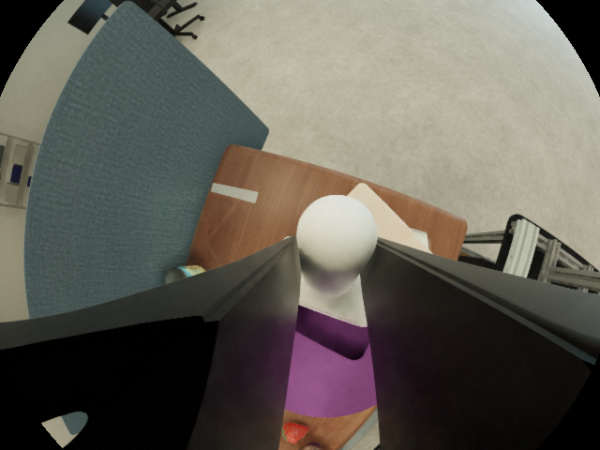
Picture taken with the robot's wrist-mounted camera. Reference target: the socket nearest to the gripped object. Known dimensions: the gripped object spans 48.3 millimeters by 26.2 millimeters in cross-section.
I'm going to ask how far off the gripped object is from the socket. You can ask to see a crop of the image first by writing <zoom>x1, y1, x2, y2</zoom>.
<zoom>190, 130, 490, 430</zoom>
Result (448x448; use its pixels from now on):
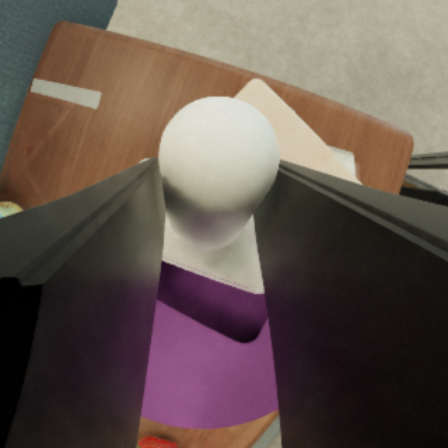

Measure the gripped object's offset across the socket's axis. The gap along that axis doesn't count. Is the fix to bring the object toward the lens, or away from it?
Toward the lens, 8 mm.

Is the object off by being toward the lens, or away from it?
Away from the lens, 8 mm.
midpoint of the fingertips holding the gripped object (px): (205, 173)
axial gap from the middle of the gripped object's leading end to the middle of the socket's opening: 14 mm
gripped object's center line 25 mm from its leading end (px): (209, 198)

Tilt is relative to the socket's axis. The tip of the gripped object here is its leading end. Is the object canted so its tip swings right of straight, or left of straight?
Left

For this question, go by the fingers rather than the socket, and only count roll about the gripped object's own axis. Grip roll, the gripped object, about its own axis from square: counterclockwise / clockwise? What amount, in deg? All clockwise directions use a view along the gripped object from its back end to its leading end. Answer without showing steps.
21° clockwise
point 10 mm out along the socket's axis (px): (195, 264)
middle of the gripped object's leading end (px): (202, 228)
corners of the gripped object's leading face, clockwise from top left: (143, 162), (292, 214), (267, 298), (107, 237)
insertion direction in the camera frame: [0.23, 0.60, 0.76]
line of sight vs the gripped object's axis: 15°
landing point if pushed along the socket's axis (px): (208, 244)
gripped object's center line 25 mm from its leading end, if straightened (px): (187, 184)
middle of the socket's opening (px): (200, 273)
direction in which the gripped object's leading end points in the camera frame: [0.04, 0.50, 0.87]

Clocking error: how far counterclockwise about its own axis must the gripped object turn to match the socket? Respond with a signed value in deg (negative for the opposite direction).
-8

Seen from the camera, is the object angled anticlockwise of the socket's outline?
Yes

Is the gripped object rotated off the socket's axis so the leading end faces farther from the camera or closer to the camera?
farther

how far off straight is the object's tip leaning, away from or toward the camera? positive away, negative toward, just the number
+12°
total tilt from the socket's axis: 14°
